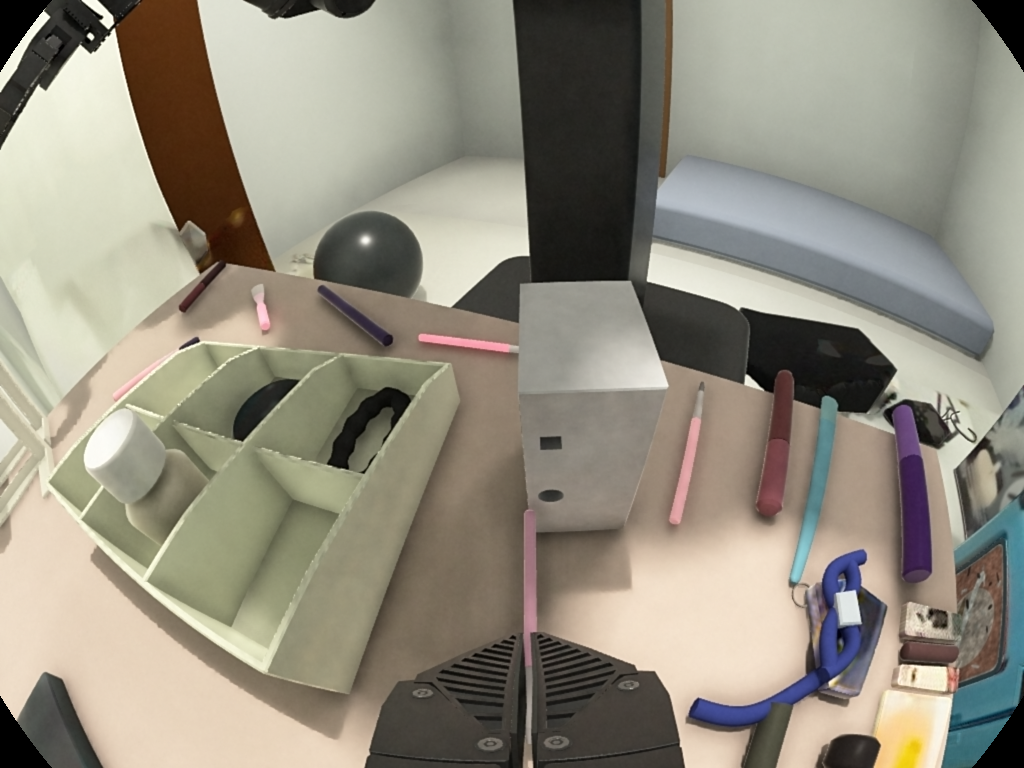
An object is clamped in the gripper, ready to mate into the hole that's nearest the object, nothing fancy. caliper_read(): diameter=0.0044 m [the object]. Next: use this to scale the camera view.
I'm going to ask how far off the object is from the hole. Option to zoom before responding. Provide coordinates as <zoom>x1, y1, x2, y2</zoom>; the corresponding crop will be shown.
<zoom>460, 450, 600, 590</zoom>
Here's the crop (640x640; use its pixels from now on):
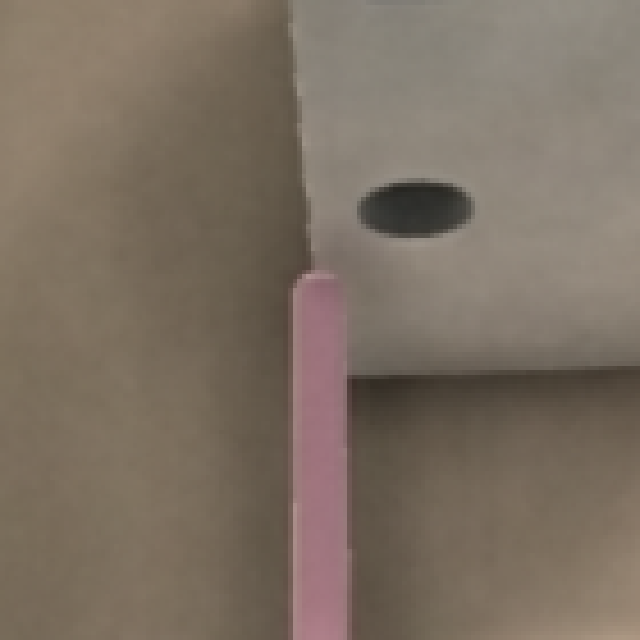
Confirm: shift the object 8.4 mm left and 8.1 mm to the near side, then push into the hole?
No. That move goes the wrong way. Shift the object 8.4 mm right and 8.1 mm to the near side. Then slide it straight in.
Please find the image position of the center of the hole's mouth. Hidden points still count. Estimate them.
(415,210)
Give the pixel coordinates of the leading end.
(319,279)
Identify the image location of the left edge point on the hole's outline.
(356,211)
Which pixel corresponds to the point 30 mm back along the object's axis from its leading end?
(321,602)
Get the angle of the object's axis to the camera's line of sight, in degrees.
64°
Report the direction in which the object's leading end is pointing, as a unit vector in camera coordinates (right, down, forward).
[0.02, -0.72, 0.70]
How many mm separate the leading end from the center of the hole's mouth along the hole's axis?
2.4 mm
